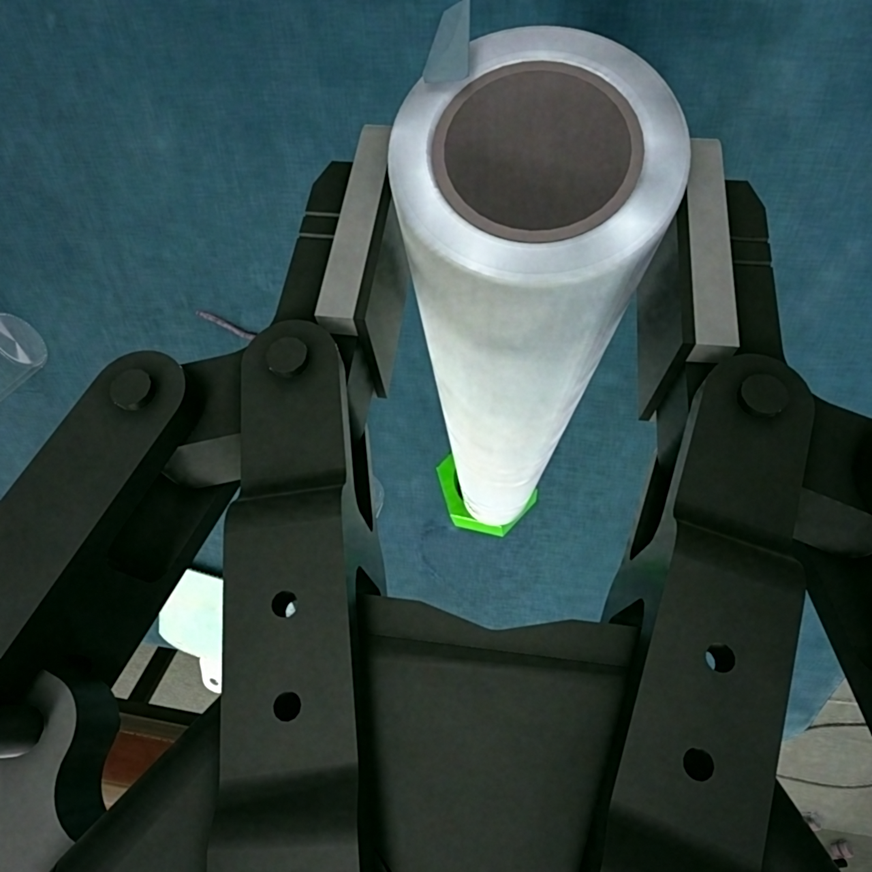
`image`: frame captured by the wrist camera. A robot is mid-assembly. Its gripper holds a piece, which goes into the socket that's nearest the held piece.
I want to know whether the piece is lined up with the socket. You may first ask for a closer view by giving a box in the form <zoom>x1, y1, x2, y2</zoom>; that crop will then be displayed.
<zoom>390, 360, 600, 570</zoom>
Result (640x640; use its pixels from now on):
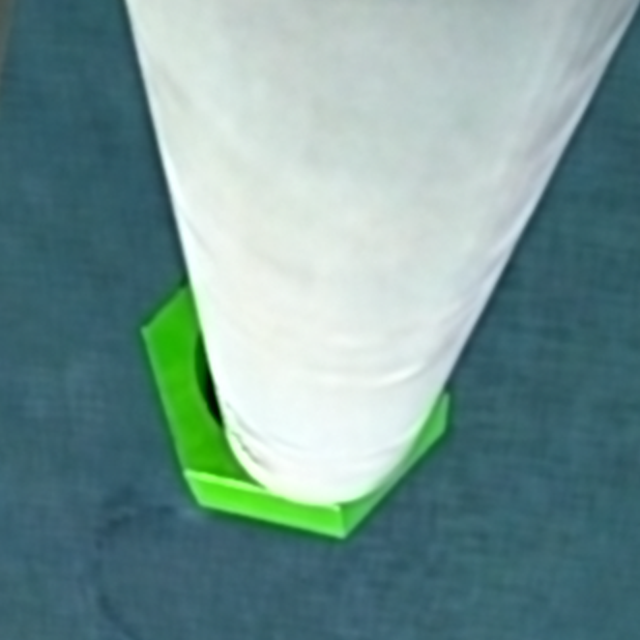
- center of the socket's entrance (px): (292, 359)
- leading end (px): (320, 406)
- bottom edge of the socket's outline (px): (295, 457)
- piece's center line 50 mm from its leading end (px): (325, 364)
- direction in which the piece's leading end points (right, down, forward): [0.08, 0.24, 0.97]
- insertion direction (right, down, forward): [0.12, 0.32, 0.94]
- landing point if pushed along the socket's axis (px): (321, 411)
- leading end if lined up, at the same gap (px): (291, 354)
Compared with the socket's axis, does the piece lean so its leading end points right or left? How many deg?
left, 3 degrees
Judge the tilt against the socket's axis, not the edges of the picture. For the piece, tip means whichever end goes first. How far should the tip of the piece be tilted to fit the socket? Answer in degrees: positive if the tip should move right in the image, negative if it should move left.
+3°
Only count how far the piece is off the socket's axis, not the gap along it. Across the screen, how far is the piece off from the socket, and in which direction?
5.5 mm to the right
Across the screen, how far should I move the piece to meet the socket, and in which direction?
5.5 mm to the left
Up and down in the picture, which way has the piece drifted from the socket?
Down
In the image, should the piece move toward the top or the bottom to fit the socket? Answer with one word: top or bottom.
top
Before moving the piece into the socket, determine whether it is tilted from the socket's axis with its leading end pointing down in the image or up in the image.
up
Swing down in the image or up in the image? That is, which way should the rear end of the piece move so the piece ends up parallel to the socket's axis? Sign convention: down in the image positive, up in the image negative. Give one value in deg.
-5
